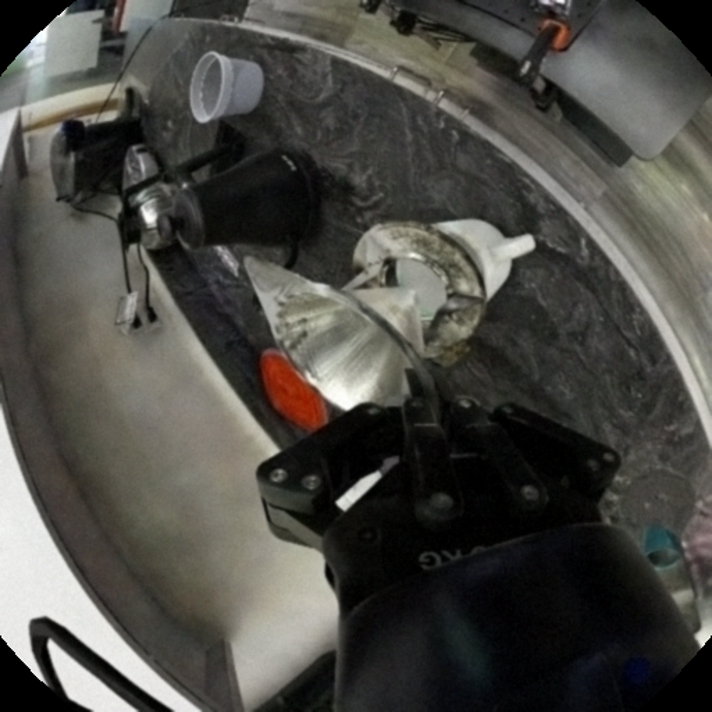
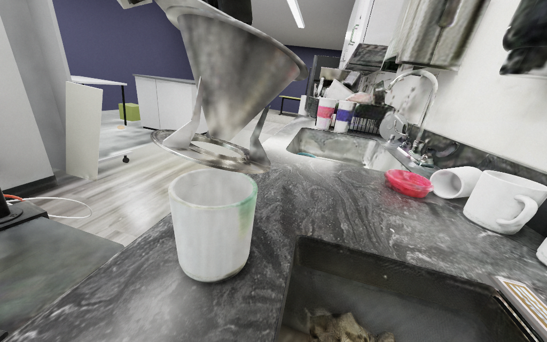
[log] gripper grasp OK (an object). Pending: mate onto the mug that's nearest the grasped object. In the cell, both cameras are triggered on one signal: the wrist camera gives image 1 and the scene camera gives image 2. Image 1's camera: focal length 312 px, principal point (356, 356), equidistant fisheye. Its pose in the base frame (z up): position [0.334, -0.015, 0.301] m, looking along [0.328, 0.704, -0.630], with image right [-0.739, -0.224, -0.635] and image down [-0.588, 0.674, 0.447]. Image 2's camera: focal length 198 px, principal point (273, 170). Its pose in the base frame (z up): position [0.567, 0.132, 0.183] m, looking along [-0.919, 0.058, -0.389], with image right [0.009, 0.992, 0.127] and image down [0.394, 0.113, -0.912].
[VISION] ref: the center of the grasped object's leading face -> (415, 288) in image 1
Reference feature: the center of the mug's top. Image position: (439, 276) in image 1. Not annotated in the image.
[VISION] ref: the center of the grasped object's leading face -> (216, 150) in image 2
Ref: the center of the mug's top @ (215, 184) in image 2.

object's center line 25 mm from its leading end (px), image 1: (398, 309)
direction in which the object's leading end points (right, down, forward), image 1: [0.56, -0.66, 0.51]
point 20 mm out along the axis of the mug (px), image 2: (216, 164)
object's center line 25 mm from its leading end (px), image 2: (224, 122)
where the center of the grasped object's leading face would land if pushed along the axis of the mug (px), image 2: (215, 184)
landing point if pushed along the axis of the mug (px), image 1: (437, 276)

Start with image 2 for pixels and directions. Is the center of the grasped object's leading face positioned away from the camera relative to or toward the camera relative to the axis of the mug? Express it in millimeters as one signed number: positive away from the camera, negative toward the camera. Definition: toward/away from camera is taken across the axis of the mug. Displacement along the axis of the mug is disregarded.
-1.4

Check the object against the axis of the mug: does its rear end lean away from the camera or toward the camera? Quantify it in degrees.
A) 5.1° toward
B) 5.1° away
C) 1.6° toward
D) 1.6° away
B

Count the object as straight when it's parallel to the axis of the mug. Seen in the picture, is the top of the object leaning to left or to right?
right

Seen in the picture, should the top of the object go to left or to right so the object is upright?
left

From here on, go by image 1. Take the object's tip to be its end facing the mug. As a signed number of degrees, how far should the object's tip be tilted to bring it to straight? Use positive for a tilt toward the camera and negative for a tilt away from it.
-6.1°

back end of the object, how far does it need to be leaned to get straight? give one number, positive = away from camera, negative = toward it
-6.1°
